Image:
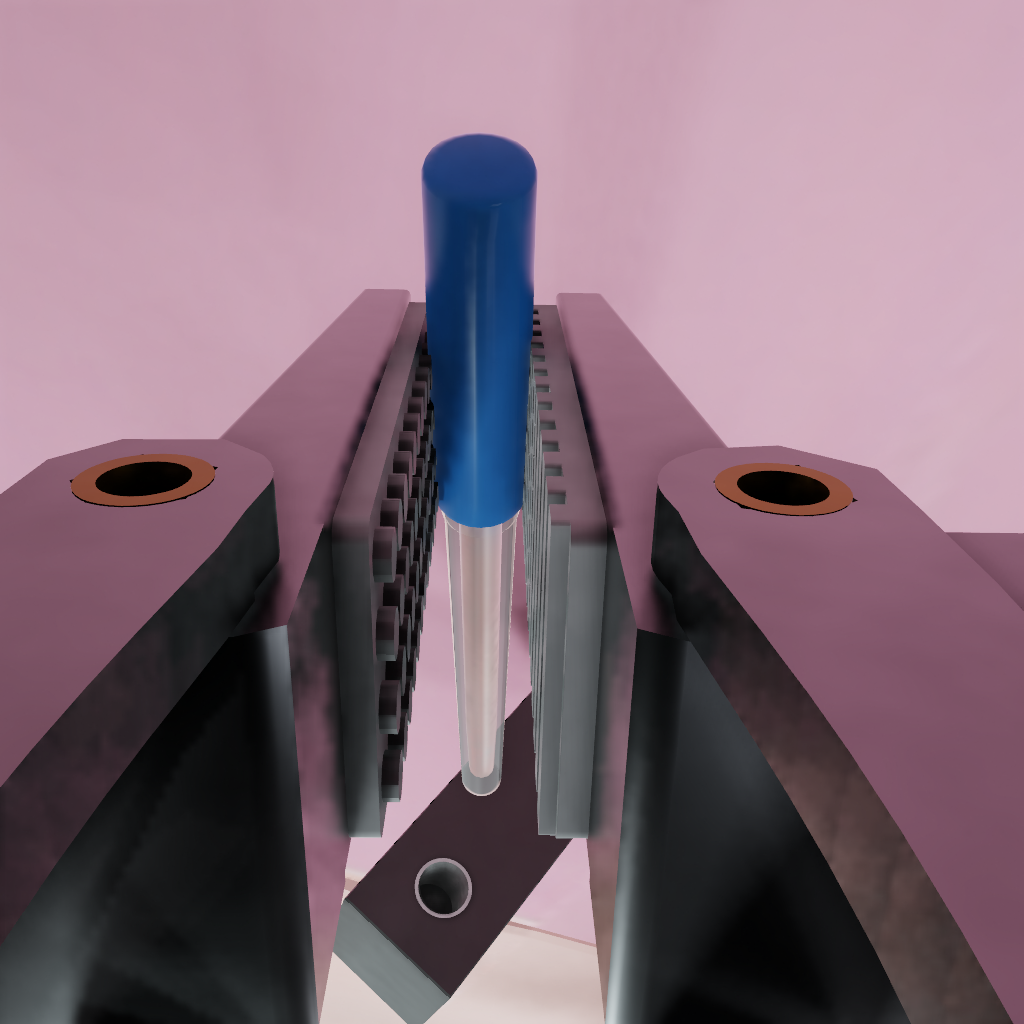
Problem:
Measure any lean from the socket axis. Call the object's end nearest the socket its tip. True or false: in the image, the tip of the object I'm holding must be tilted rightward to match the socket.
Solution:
False

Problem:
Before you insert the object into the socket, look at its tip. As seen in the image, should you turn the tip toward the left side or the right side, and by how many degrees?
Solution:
The left side, 13.1 degrees

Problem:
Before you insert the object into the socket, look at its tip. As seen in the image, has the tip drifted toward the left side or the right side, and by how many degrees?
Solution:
The right side, 13.1 degrees

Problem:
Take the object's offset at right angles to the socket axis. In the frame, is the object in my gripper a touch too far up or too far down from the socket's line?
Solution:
up

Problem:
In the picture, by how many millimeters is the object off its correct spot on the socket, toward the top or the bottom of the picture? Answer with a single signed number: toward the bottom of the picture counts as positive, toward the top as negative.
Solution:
-9.7 mm

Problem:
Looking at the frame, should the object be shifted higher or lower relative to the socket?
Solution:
Lower
